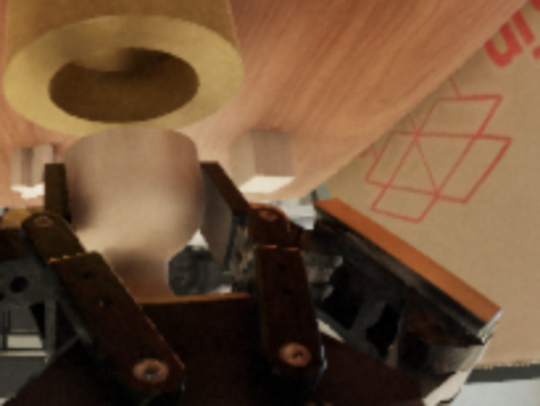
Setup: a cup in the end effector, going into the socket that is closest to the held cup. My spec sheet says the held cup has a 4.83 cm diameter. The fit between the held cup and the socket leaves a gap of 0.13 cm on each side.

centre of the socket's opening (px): (124, 90)
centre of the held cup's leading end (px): (130, 154)
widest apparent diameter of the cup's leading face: 134 px
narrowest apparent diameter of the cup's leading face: 51 px
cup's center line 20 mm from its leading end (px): (133, 211)
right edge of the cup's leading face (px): (197, 150)
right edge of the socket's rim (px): (199, 86)
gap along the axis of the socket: 0.0184 m
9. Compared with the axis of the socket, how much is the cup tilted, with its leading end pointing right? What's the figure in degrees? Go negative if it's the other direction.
-0.3
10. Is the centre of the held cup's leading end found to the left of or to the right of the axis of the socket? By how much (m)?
0.0006 m right
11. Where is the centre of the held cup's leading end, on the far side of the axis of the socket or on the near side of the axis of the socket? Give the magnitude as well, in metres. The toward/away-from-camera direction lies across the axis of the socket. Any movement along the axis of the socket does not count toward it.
0.0124 m to the far side
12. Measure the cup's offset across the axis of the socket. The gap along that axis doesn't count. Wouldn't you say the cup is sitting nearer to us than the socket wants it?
No
